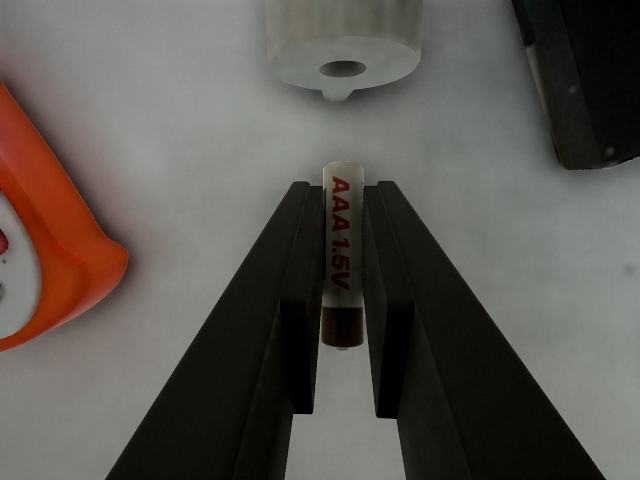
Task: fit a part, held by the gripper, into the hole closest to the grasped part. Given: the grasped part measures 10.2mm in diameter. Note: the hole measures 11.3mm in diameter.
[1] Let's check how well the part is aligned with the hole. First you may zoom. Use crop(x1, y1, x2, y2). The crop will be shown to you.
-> crop(180, 10, 530, 360)
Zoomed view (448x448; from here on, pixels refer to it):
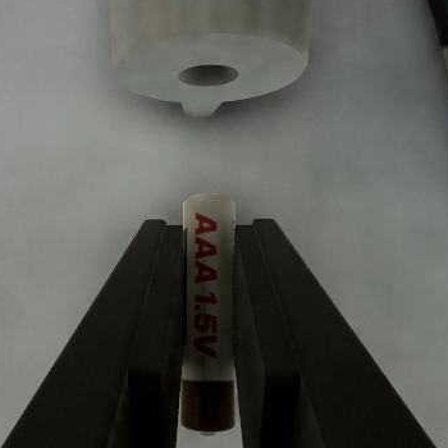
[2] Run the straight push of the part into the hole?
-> No. Tilt the part's tail end 19° away from the viewer, pivoting on its leading end. Then slide it straight in.
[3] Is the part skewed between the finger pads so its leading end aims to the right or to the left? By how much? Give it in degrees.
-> 0°
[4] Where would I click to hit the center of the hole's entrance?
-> [208, 76]
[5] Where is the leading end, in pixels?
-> [208, 201]
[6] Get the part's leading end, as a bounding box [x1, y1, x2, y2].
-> [183, 191, 234, 210]
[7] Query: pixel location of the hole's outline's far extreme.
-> [208, 86]
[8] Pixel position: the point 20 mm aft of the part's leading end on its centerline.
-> [208, 302]
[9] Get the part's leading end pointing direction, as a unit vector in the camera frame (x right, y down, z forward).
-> [0.01, -0.99, 0.13]
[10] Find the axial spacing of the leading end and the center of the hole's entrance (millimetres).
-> 23
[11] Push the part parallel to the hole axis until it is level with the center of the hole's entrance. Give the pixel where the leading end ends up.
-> [209, 77]
